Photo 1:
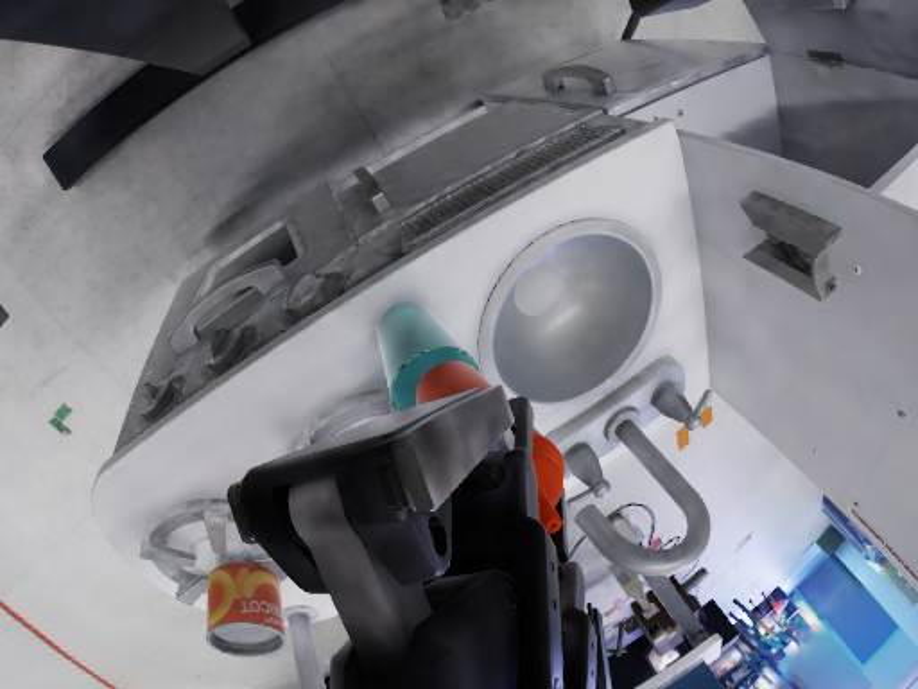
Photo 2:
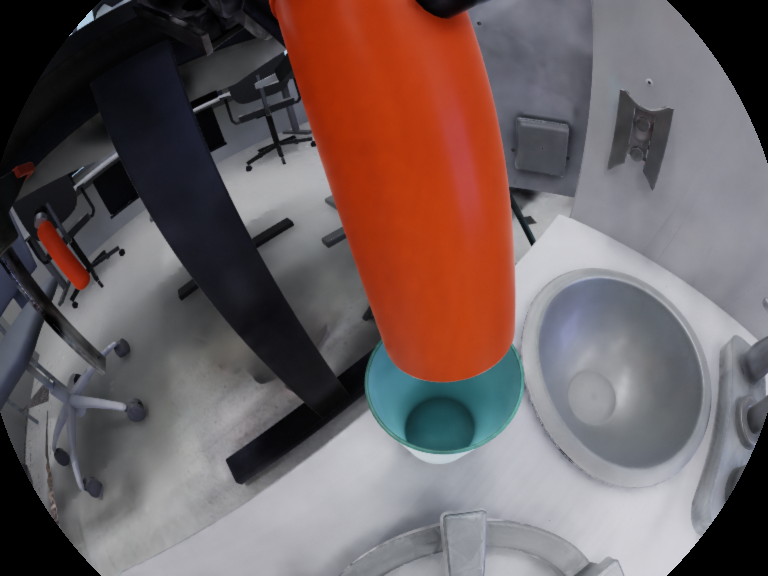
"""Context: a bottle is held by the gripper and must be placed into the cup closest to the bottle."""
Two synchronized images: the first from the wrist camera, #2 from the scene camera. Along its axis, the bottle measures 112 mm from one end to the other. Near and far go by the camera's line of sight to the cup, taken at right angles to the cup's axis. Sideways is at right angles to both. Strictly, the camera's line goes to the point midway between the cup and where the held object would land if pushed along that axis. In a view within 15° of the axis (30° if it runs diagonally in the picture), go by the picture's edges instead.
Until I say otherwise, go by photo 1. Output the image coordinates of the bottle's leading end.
(450, 394)

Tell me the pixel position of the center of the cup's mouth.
(436, 387)

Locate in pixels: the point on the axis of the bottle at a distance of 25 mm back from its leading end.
(464, 413)

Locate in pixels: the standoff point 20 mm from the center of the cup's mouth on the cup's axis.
(448, 410)

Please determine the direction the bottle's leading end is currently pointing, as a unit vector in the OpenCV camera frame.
[-0.28, -0.25, 0.93]

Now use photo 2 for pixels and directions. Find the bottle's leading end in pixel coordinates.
(449, 332)

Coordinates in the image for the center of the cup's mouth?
(445, 373)

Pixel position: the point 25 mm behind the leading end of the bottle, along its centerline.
(434, 247)

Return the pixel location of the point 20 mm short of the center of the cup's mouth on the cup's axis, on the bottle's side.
(447, 336)

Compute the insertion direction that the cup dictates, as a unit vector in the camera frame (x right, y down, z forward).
[0.15, 0.69, 0.71]

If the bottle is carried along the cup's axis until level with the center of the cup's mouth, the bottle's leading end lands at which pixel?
(447, 357)

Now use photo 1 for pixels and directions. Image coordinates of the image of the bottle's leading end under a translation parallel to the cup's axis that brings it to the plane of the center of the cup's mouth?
(441, 378)

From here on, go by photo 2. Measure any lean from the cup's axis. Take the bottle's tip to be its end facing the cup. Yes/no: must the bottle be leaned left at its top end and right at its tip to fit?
no

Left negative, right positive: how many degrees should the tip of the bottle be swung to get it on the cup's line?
-9.3°

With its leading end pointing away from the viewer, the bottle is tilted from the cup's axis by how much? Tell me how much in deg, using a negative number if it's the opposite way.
-12.8

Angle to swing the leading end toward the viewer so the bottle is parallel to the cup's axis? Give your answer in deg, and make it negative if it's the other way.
-12.8

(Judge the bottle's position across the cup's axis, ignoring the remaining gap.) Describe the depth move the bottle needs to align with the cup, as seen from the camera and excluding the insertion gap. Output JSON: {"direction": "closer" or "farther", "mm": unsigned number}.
{"direction": "closer", "mm": 5.6}

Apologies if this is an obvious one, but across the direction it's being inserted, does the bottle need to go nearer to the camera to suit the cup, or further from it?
nearer

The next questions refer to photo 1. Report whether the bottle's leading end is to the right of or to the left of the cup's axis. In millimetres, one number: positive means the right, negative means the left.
4.5
